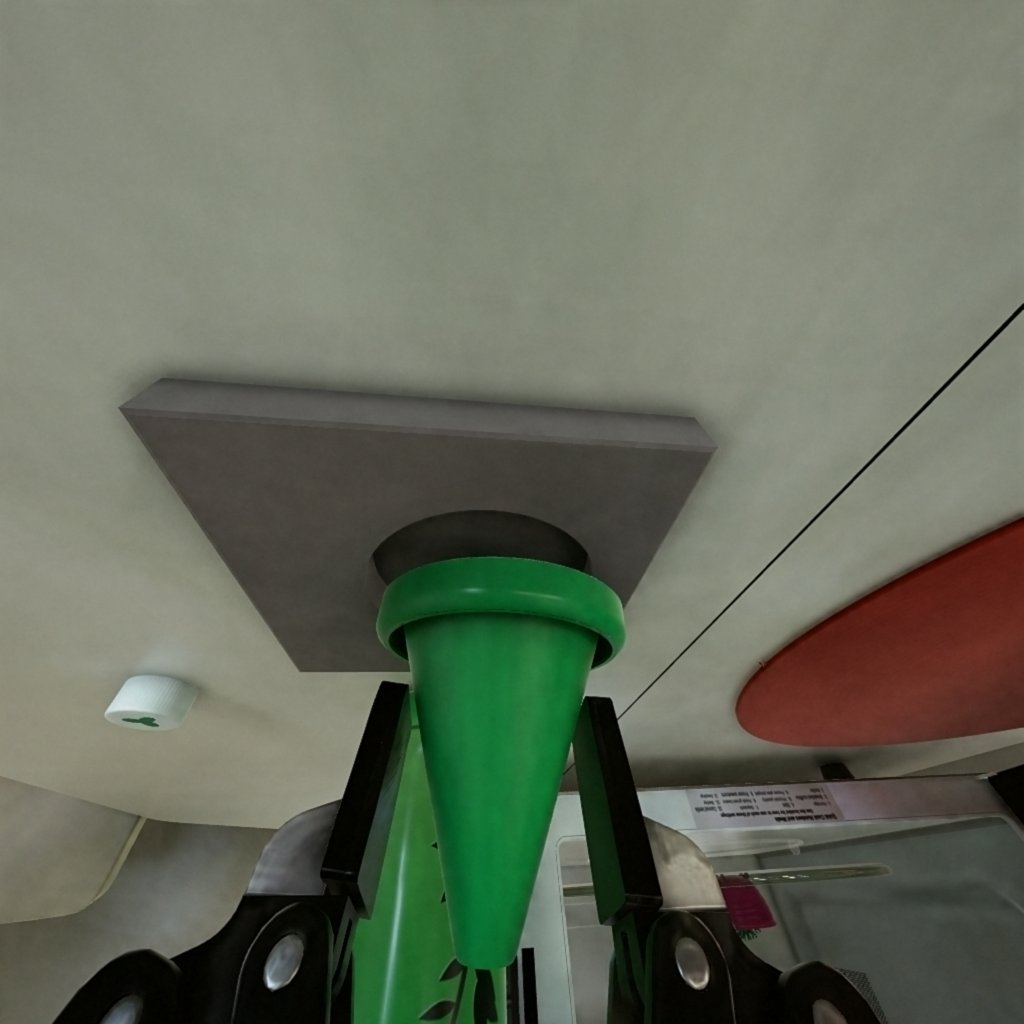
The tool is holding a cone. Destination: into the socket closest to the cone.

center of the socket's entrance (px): (482, 591)
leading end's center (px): (502, 613)
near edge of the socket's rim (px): (478, 509)
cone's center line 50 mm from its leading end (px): (491, 832)
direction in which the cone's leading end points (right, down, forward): [0.03, -0.80, 0.60]
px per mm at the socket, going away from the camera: 1.8
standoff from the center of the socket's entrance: 8.2 mm
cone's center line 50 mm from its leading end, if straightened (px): (509, 831)
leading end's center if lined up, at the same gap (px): (481, 614)
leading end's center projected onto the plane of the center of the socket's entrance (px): (501, 590)
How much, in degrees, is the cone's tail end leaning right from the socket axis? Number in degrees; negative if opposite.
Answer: -4
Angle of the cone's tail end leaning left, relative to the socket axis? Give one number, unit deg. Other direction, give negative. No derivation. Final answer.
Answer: 4
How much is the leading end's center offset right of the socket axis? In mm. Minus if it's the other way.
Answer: 6.2
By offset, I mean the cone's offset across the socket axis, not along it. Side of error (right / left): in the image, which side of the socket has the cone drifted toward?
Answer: Right
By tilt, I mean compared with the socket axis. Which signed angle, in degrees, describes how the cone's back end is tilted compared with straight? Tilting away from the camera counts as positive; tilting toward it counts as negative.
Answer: +10°
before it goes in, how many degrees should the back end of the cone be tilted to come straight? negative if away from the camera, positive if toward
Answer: +10°
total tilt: 11°
